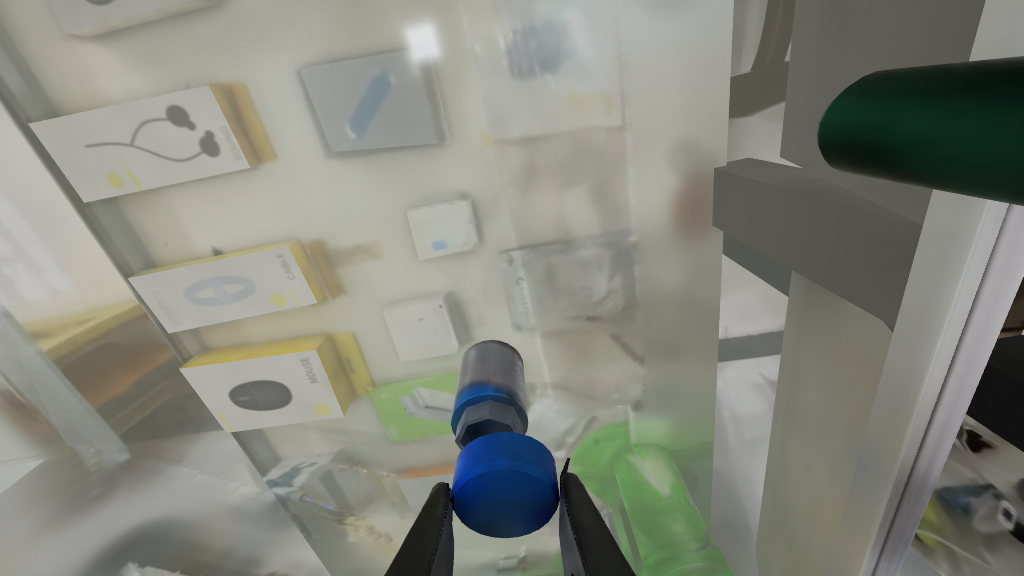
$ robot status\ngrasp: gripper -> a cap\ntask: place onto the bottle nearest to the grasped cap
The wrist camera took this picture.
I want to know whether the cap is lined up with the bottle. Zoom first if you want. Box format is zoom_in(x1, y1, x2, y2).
zoom_in(430, 340, 630, 540)
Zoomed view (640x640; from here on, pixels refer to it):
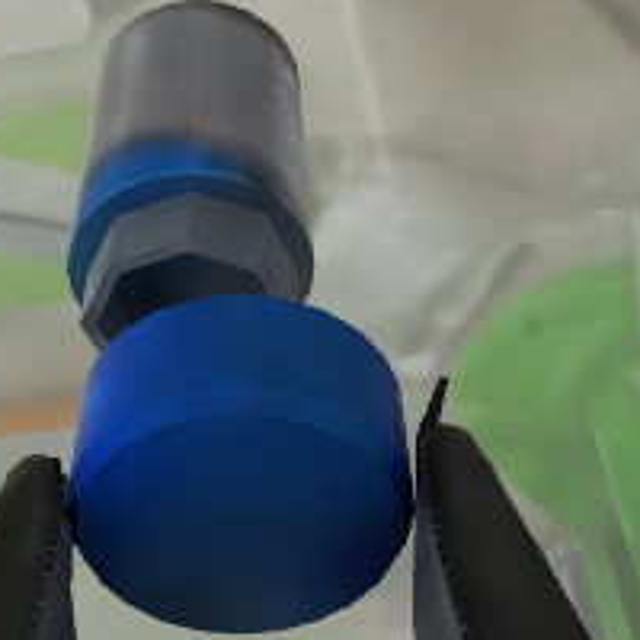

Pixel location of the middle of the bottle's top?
[188, 323]

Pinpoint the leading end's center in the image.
[241, 415]

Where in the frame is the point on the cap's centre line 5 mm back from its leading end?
[240, 471]

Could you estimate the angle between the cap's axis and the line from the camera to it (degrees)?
50

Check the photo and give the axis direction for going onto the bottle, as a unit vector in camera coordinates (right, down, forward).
[-0.02, -0.43, 0.90]

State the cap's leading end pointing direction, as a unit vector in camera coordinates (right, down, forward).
[-0.01, -0.42, 0.91]

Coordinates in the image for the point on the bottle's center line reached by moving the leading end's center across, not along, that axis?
[182, 483]

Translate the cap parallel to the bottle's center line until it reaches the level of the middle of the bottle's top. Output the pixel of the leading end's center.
[240, 260]

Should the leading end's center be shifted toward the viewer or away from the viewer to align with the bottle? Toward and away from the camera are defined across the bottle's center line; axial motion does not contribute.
Away

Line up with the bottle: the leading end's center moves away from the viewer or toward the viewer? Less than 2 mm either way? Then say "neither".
Away

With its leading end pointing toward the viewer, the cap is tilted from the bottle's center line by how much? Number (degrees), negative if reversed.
-1

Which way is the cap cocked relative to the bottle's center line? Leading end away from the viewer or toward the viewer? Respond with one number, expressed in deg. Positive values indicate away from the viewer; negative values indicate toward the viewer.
1
